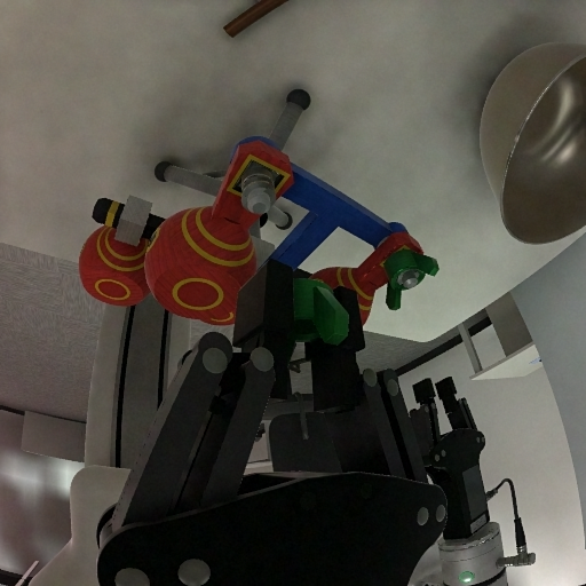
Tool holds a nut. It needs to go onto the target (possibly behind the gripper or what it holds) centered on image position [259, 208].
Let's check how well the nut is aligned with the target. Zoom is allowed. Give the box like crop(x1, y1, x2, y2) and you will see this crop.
crop(190, 190, 400, 400)
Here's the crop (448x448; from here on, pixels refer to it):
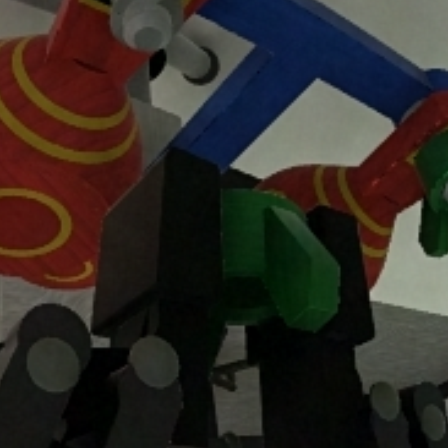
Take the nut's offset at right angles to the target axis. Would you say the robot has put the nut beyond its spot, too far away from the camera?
Yes
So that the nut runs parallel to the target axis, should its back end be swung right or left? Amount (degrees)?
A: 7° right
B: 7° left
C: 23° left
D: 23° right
A
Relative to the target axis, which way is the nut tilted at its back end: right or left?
left
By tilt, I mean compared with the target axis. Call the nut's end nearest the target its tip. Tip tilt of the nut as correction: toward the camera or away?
As correction, the tip should be tilted 4° away from the camera.
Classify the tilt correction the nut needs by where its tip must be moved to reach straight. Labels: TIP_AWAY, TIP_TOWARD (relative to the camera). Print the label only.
TIP_AWAY
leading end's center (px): [238, 223]
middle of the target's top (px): [148, 39]
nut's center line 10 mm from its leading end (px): [240, 293]
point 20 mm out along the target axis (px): [156, 144]
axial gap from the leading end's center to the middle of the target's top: 24.5 mm
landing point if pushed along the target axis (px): [216, 94]
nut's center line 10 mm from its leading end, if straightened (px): [250, 290]
